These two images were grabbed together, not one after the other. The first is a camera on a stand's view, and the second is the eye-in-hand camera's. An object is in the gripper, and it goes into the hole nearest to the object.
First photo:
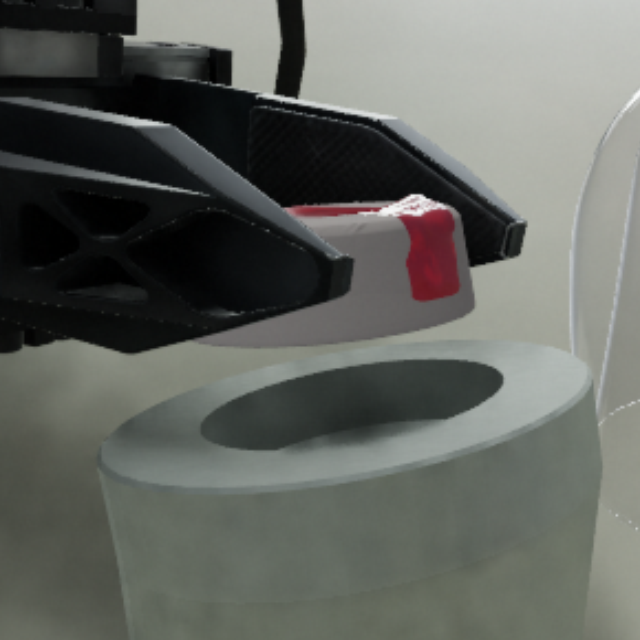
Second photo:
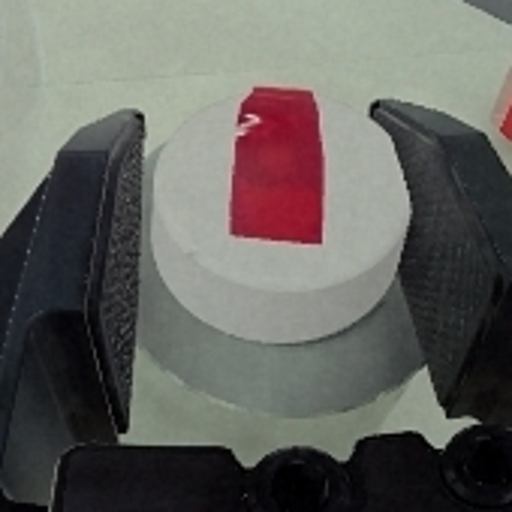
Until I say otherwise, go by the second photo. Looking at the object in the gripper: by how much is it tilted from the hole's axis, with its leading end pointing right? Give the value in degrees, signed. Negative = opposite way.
3
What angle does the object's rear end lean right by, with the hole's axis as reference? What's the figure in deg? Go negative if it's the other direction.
-3
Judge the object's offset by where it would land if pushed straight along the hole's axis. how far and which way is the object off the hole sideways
2.1 mm left
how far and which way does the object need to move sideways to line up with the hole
2.1 mm right
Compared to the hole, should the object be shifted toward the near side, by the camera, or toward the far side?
Toward the far side, 5.7 mm.
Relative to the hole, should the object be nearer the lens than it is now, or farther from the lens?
Farther
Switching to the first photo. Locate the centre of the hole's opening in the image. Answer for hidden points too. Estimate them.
[356, 399]
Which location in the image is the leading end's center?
[332, 317]
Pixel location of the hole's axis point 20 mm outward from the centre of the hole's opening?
[333, 258]
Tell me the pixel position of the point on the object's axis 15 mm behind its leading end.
[322, 211]
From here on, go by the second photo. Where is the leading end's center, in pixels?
[278, 231]
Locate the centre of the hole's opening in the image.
[288, 241]
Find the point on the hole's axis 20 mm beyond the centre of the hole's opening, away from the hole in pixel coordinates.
[306, 172]
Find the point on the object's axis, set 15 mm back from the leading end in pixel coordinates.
[285, 171]
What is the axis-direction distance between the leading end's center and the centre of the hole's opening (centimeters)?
1.08 cm
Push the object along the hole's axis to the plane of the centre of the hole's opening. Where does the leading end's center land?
[270, 264]
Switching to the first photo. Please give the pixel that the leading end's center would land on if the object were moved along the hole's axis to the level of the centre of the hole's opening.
[344, 390]
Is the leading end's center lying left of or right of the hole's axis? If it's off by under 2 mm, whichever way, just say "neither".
neither
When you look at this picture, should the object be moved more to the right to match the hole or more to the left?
right
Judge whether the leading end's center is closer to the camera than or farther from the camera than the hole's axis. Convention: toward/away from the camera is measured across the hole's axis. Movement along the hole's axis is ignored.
farther
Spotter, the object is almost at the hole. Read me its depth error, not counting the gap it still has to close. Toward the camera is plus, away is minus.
-6.0 mm
